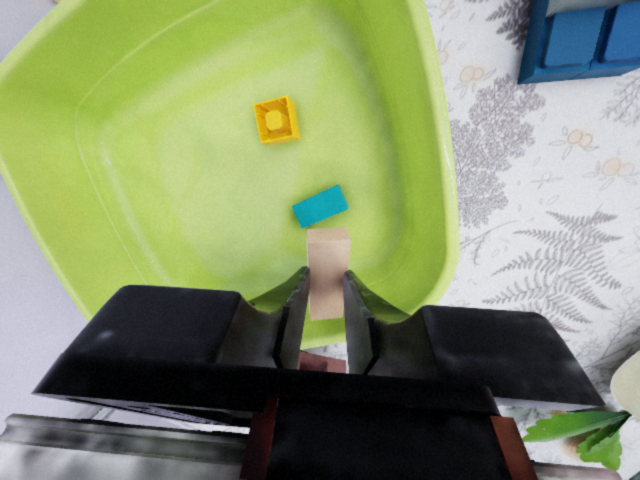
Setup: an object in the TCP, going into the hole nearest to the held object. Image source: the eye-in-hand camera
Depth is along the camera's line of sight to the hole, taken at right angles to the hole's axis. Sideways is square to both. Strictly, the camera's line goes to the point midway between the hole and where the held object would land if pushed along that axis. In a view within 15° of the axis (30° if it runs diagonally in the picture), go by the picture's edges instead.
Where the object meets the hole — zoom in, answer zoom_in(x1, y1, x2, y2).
zoom_in(200, 190, 440, 430)
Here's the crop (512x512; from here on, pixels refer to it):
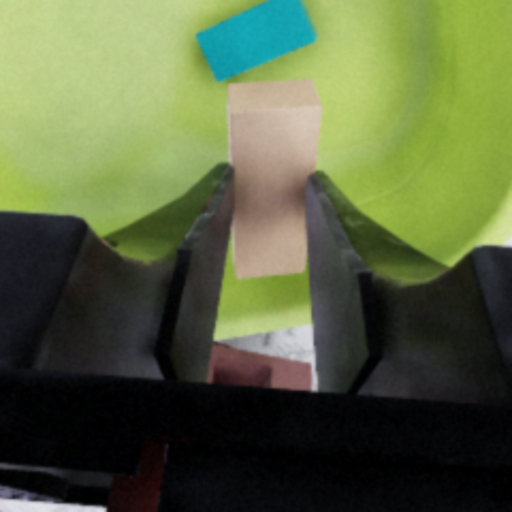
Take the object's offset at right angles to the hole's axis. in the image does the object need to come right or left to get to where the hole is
right
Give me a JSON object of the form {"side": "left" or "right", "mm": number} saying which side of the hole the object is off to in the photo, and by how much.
{"side": "left", "mm": 8.8}
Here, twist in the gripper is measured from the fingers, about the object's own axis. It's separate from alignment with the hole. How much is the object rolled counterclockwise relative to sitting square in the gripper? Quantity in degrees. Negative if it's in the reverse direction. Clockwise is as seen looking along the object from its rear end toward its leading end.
10
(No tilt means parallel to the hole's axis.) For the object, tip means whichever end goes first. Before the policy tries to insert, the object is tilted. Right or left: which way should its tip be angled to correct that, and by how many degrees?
Left, 11 degrees
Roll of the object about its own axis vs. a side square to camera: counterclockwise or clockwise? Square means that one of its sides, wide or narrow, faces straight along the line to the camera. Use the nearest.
counterclockwise
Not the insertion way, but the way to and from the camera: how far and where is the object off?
1.8 mm too far from the camera
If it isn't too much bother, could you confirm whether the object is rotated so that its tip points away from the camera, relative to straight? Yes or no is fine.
Yes
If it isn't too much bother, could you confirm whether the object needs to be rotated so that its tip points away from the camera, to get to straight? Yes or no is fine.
No
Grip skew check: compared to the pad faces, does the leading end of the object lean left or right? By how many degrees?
0°
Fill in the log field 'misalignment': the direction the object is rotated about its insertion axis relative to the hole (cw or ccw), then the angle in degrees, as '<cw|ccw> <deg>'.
ccw 11
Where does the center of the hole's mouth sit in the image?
(242, 378)
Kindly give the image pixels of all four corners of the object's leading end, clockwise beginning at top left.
(232, 246), (297, 240), (305, 273), (235, 280)
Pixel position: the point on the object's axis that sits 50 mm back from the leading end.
(271, 160)
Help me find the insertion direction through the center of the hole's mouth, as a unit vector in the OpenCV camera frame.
[-0.22, 0.80, 0.56]
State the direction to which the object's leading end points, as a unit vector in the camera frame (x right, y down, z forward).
[-0.01, 0.80, 0.59]
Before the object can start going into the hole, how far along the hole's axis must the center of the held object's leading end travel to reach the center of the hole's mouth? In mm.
79.6 mm
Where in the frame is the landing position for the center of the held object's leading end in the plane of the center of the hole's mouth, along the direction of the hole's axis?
(226, 366)
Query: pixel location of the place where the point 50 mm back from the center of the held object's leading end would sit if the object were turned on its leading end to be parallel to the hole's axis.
(305, 160)
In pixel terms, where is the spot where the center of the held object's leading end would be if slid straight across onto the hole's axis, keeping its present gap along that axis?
(288, 273)
